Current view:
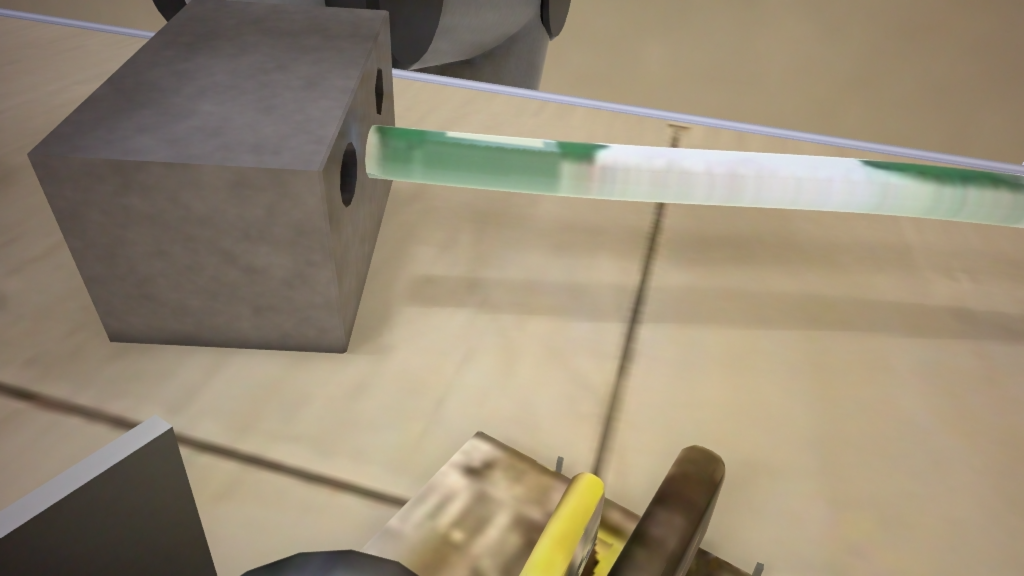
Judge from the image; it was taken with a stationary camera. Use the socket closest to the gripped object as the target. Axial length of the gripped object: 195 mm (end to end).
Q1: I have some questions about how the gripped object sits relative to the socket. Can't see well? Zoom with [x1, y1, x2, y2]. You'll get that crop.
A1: [290, 0, 650, 360]
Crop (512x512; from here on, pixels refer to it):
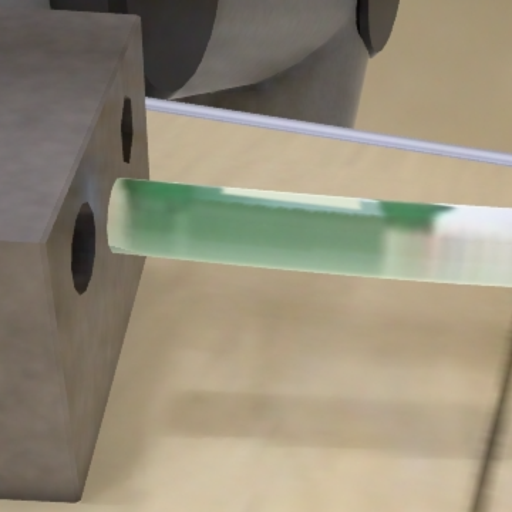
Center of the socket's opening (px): [84, 248]
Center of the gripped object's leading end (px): [115, 214]
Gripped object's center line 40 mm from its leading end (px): [439, 242]
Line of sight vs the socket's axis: 78°
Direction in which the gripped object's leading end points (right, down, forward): [-1.00, -0.08, -0.03]
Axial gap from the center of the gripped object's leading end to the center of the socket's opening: 3.0 mm
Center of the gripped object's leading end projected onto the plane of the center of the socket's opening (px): [90, 213]
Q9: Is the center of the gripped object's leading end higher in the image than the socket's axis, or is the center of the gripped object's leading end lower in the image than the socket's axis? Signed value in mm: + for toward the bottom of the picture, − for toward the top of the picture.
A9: -4.3
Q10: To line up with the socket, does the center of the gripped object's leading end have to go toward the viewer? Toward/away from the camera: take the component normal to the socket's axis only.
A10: Yes
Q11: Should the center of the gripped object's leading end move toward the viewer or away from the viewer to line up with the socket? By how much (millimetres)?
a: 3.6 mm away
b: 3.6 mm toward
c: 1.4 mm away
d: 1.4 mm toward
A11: b
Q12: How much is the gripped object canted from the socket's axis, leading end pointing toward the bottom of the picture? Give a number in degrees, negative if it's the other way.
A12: -1
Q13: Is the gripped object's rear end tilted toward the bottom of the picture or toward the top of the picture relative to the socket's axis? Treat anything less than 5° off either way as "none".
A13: none
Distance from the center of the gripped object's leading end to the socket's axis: 5.6 mm
